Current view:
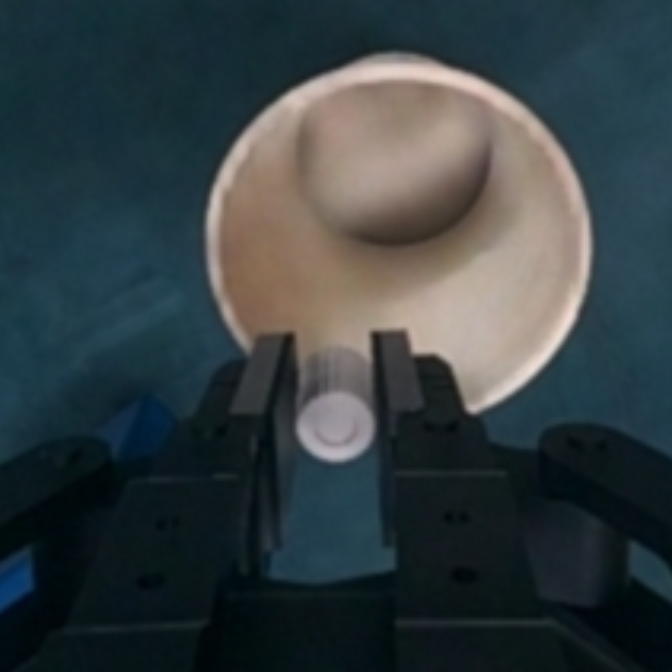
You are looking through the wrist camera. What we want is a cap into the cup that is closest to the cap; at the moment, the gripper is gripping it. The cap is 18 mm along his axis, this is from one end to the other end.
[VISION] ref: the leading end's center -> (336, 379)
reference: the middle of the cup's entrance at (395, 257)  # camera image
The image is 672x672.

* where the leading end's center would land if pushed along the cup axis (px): (336, 371)
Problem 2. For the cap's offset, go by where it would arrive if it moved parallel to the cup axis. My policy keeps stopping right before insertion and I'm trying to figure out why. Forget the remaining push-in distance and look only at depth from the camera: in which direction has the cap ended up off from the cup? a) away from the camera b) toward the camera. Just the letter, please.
a
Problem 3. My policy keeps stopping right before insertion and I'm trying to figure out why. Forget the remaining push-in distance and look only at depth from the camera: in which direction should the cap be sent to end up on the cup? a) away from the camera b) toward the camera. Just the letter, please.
b
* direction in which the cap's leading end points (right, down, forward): [0.01, -0.29, 0.96]
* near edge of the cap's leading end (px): (336, 343)
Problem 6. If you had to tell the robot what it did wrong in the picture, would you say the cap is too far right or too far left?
I'd say it's too far left.
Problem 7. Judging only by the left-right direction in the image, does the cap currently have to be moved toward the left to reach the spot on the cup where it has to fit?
No
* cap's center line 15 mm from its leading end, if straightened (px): (333, 419)
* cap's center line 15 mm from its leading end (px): (335, 419)
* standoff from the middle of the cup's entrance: 3.0 mm
